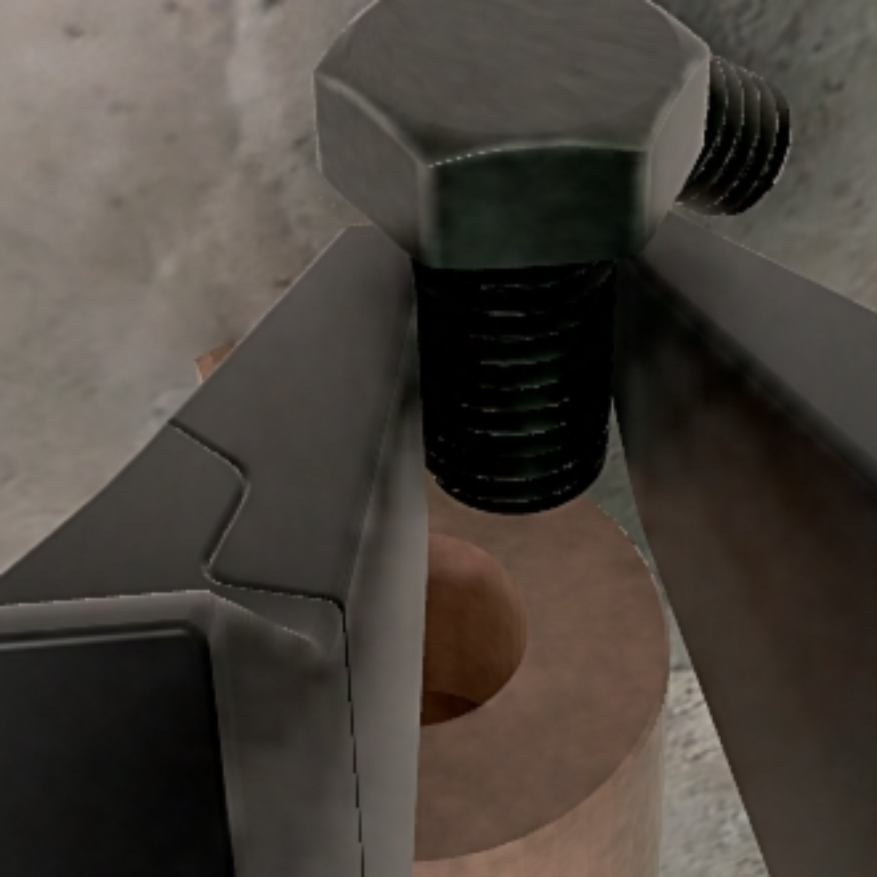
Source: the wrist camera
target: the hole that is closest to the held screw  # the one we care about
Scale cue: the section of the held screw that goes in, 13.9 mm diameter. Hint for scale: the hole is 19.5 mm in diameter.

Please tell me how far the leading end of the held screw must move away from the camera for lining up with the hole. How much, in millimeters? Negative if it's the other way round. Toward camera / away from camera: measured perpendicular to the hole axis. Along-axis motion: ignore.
4.1
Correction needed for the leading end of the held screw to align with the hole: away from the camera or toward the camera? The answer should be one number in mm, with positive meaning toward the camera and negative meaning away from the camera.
-4.1
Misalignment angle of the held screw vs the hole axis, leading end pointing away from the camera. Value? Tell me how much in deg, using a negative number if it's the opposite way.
1
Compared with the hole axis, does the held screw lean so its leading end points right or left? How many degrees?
Left, 1 degree
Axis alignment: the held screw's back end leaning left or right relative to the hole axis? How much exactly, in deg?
Right, 1 degree
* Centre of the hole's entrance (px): (408, 623)
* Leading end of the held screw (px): (514, 452)
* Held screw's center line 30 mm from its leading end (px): (516, 96)
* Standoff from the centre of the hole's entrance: 22.0 mm
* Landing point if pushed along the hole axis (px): (518, 661)
